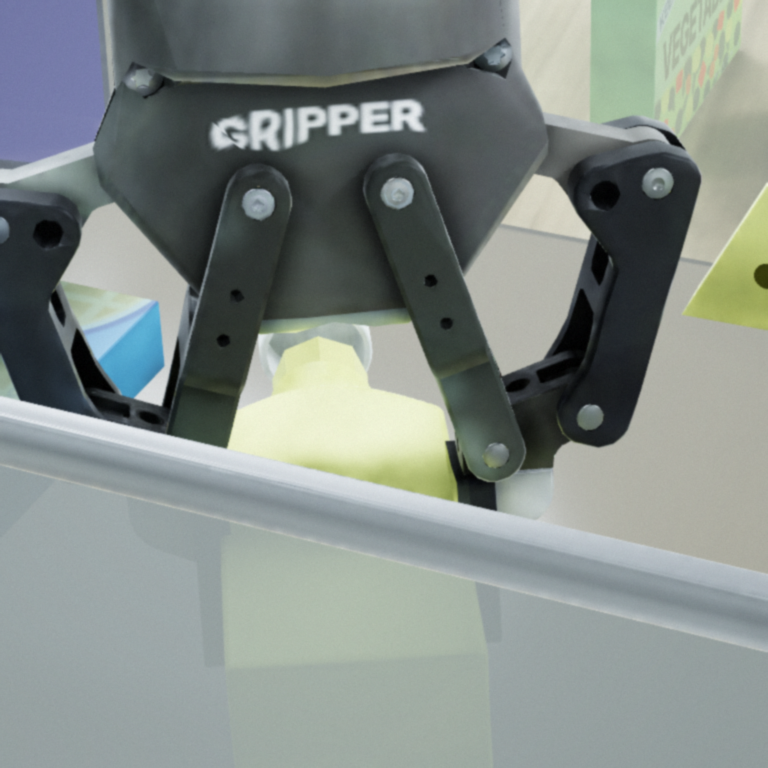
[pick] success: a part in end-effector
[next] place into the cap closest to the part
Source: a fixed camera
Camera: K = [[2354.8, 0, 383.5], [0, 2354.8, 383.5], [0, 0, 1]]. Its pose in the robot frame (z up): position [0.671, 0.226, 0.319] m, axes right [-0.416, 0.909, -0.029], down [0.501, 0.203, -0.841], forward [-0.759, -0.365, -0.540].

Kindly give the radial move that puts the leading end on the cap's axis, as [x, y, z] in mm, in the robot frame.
[0.0, 0.0, -1.7]
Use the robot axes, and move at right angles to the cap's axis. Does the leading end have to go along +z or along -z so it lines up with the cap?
-z
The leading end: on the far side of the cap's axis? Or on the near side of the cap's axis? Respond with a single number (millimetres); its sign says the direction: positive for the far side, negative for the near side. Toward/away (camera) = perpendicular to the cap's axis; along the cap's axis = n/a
-1.6
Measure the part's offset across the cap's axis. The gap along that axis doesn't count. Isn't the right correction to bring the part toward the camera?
No
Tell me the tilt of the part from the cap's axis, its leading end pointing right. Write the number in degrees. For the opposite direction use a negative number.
1
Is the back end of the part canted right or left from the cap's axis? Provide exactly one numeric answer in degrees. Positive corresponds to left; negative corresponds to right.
1
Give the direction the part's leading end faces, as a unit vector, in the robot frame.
[-0.87, -0.49, 0.00]
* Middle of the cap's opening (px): [315, 353]
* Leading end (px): [319, 376]
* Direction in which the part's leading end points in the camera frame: [-0.08, -0.53, 0.84]
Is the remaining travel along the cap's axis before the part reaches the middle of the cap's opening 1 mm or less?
No
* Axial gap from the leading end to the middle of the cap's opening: 12.8 mm
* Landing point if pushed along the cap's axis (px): [315, 347]
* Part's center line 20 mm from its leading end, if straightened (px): [326, 424]
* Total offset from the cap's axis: 1.7 mm
